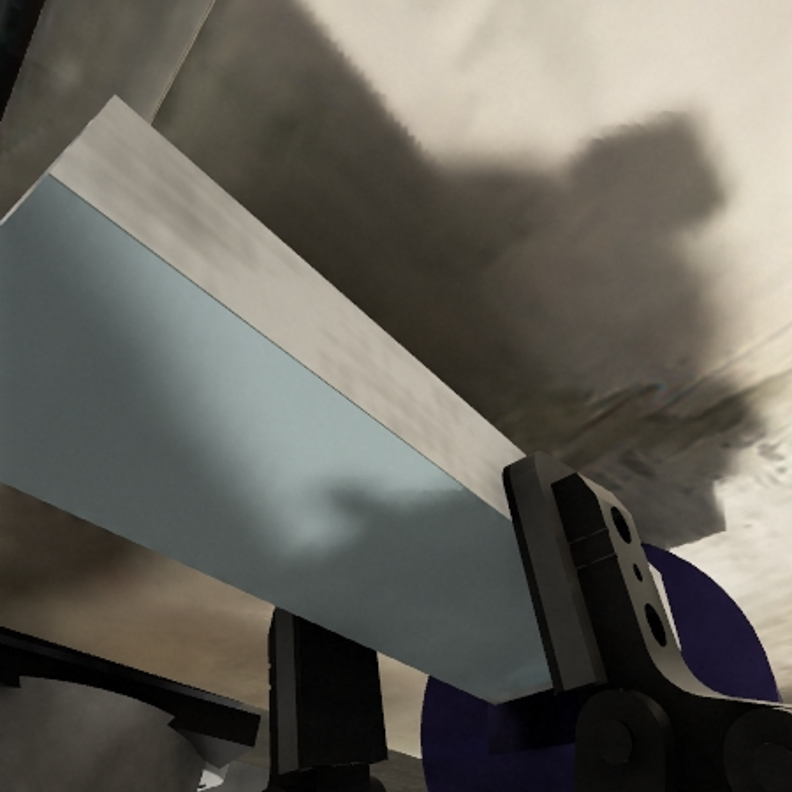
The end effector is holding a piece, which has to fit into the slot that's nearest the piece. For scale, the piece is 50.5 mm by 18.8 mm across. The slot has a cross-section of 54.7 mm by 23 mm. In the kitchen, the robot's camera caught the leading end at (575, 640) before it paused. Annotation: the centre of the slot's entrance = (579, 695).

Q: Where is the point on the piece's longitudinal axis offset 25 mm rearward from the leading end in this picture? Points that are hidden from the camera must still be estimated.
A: (519, 605)
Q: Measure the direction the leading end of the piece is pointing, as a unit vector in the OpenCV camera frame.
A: [0.61, 0.54, 0.57]
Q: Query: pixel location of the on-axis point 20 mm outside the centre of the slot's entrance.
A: (554, 666)
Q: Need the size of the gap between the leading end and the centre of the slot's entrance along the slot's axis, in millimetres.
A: 25.3
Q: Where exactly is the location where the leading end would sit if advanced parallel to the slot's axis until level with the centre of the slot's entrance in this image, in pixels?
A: (605, 680)
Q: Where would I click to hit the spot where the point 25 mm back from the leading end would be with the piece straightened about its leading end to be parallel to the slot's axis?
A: (539, 592)
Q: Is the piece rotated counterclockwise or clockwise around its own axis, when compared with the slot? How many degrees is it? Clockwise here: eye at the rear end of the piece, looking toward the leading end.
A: 1° counterclockwise
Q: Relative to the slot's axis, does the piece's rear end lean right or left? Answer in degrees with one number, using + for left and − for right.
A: +12
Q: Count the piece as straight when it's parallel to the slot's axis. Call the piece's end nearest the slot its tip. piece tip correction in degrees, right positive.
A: -12
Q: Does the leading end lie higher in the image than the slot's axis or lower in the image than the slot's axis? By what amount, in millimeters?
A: 2.7 mm higher
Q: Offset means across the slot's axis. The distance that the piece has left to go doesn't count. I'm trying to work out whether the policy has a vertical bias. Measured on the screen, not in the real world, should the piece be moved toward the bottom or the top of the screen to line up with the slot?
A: Bottom
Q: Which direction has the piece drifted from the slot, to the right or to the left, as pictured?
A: It has drifted to the right.
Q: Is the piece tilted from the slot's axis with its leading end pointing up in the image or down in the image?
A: up
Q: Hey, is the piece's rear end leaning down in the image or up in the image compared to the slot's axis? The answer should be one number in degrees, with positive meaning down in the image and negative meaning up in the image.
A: +4
